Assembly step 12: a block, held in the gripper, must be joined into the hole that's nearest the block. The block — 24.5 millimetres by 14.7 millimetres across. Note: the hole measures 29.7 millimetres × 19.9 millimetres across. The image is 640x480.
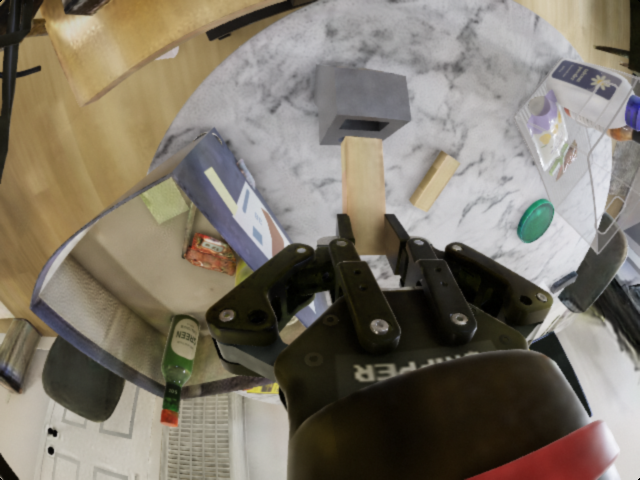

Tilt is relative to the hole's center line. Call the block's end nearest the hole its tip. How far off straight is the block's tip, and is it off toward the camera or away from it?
5.6°, away from the camera

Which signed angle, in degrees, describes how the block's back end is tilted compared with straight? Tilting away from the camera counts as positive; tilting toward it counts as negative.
-5.6°

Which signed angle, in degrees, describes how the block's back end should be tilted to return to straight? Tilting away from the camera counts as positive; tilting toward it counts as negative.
+5.6°

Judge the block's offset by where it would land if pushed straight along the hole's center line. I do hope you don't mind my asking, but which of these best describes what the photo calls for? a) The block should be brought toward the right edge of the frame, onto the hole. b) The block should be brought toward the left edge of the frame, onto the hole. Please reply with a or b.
a

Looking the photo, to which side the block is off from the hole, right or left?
Left

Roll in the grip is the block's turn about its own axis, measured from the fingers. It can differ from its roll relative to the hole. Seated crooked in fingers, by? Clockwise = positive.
+6.8°
